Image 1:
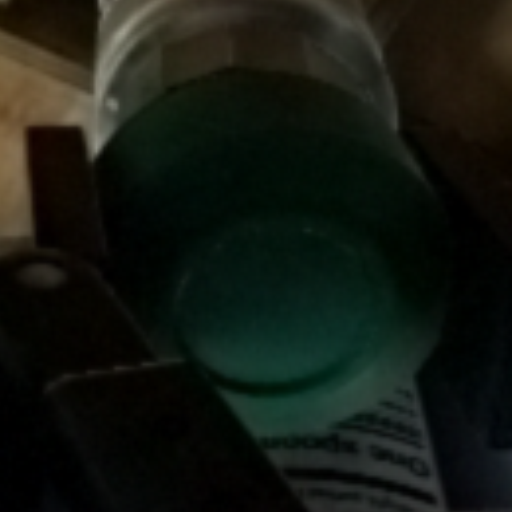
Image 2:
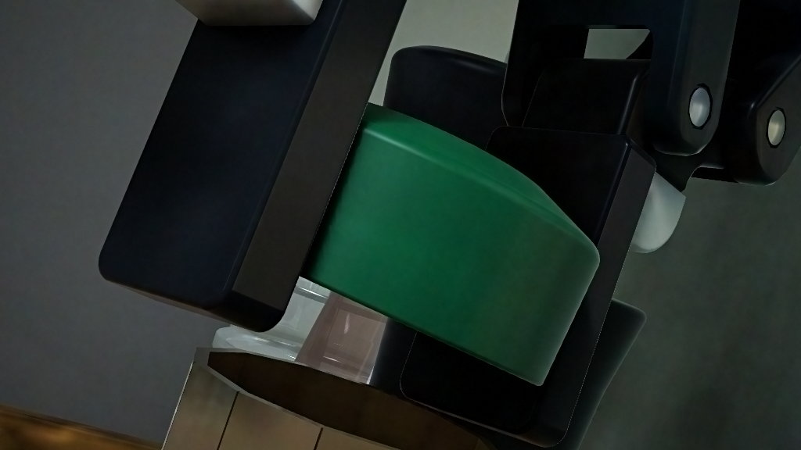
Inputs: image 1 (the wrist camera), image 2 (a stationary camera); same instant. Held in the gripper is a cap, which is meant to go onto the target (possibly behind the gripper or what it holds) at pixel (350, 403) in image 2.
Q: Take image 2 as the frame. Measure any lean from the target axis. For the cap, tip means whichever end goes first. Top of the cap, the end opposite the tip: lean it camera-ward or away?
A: Camera-ward
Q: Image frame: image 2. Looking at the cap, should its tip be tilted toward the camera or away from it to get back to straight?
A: away
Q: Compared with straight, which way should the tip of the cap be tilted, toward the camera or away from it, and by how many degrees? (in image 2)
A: Away from the camera, 4°
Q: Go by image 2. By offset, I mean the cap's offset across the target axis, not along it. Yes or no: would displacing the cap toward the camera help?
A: Yes
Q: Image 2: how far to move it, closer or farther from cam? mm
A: closer, 0.9 mm
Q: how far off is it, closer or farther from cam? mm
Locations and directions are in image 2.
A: farther, 0.9 mm
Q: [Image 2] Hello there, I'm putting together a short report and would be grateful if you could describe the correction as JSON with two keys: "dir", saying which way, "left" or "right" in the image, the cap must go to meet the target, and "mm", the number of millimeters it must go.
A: {"dir": "right", "mm": 1.8}
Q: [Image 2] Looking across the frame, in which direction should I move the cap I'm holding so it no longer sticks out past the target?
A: To the right.
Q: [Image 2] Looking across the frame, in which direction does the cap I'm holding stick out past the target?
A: To the left.
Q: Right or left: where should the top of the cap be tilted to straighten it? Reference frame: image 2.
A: left
